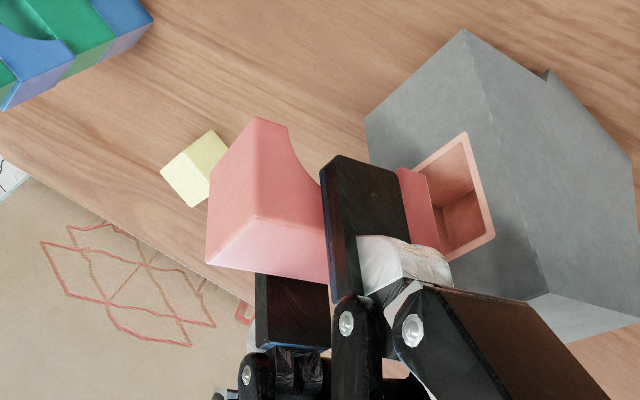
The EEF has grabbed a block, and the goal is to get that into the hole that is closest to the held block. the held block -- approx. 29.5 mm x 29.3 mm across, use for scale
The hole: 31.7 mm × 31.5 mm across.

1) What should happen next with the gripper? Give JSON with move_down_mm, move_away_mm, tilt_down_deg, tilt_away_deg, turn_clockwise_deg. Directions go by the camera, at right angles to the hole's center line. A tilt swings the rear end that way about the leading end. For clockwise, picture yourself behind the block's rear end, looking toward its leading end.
{"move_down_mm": -10.7, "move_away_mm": -8.0, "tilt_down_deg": -2, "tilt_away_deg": 0, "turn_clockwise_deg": -1}

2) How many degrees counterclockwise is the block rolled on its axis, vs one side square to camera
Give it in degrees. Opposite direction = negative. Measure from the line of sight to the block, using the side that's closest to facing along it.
34
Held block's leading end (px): [402, 235]
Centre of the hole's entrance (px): [433, 209]
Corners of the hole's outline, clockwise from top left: [391, 190], [461, 140], [487, 233], [405, 275]
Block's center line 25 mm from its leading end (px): [338, 218]
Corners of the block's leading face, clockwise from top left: [368, 214], [426, 174], [445, 261], [379, 294]
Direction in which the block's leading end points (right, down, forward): [0.83, 0.23, 0.51]
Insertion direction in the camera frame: [0.82, 0.26, 0.51]
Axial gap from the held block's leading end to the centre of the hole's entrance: 1 mm
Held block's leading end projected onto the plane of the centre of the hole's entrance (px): [405, 236]
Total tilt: 2°
